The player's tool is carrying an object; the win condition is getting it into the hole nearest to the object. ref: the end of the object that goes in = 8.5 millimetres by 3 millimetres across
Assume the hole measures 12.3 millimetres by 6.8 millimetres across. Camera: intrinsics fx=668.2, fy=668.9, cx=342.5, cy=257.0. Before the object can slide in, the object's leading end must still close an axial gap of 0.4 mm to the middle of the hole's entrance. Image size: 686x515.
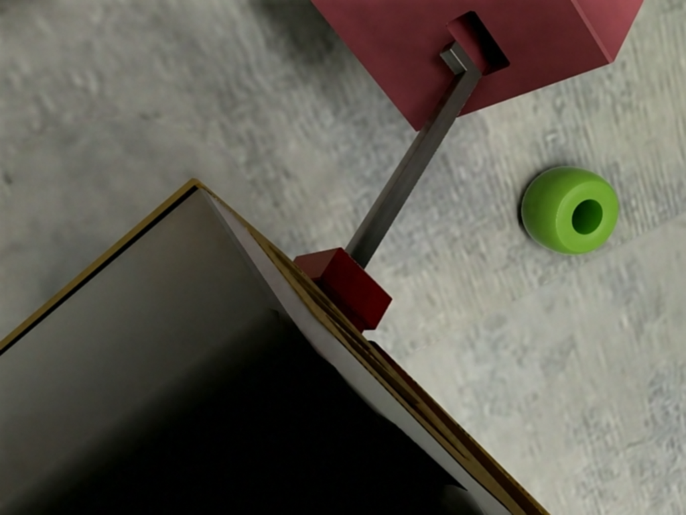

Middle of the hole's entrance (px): (477, 44)
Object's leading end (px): (464, 59)
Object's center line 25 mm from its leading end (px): (405, 152)
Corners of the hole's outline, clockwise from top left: (444, 24), (473, 9), (511, 65), (482, 77)
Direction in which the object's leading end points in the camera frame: [0.48, -0.75, 0.45]
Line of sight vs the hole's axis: 42°
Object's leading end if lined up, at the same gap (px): (477, 46)
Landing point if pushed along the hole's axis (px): (465, 58)
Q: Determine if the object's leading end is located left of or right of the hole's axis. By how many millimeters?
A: Left, 0.6 mm
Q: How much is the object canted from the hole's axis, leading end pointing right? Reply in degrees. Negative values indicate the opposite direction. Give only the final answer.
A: -1
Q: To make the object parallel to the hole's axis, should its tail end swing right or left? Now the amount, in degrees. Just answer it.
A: Left, 1°
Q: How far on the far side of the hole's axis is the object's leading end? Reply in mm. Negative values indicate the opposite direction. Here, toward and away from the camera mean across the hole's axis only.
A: 4.2
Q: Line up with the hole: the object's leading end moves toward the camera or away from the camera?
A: Toward
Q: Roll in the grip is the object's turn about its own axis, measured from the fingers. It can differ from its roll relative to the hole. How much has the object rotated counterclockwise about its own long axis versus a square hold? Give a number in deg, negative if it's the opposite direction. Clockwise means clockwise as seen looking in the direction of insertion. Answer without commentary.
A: 2
